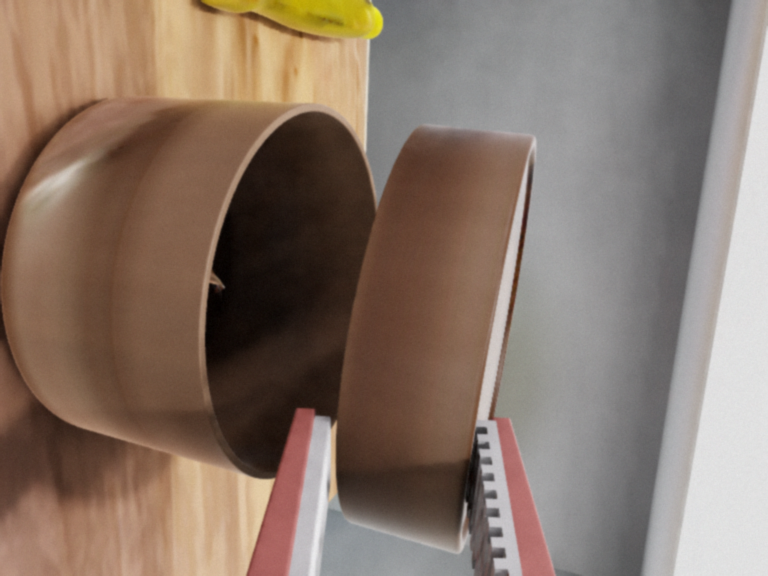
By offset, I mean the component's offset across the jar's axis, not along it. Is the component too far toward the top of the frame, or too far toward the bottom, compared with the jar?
Too far toward the bottom

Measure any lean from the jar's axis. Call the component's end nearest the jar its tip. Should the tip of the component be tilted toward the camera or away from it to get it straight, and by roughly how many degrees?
Away from the camera, 8°

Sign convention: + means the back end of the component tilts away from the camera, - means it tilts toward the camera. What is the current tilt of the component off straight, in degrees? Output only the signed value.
+8

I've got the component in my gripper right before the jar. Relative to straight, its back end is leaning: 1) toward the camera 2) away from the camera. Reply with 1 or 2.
2
